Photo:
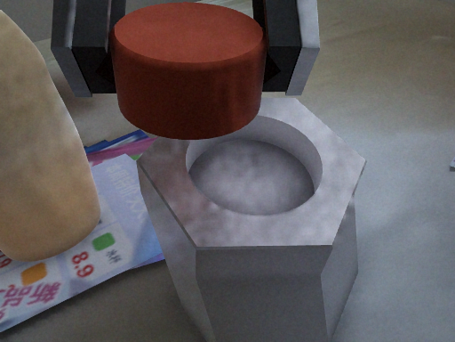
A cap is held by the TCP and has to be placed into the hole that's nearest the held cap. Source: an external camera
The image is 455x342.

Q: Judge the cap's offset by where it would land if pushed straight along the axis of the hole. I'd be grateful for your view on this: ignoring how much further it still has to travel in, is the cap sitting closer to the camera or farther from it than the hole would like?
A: farther
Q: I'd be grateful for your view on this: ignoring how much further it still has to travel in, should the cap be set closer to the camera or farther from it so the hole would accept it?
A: closer
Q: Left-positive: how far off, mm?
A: 20.4 mm
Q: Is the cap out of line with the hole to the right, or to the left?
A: left
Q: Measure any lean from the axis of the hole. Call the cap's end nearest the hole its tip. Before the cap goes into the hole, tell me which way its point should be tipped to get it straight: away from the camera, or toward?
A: Away
